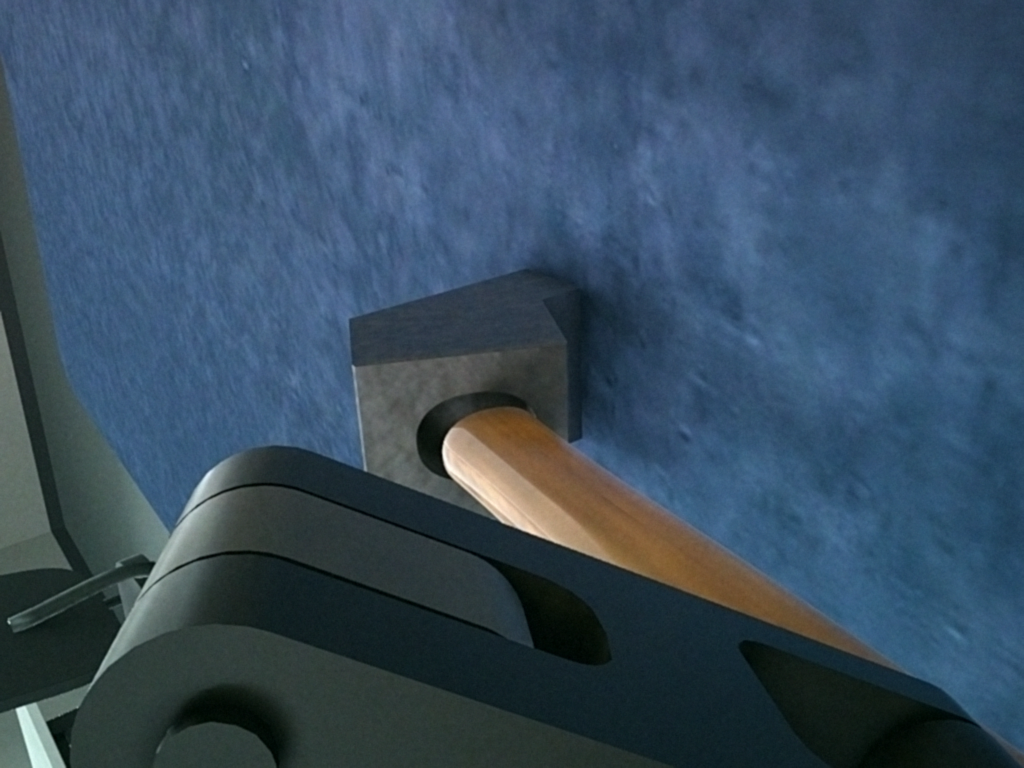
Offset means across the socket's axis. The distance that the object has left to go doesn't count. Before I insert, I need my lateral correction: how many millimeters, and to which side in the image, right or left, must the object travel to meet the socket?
2.6 mm, left
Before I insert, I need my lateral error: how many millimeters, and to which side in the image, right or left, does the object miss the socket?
2.6 mm, right
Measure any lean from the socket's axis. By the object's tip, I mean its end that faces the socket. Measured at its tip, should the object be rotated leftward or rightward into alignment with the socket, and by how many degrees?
Rightward, 13°
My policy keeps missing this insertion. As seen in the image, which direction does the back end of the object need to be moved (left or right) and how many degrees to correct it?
Left, 13 degrees
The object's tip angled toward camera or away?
away
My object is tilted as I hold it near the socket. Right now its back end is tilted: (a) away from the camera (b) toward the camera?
b
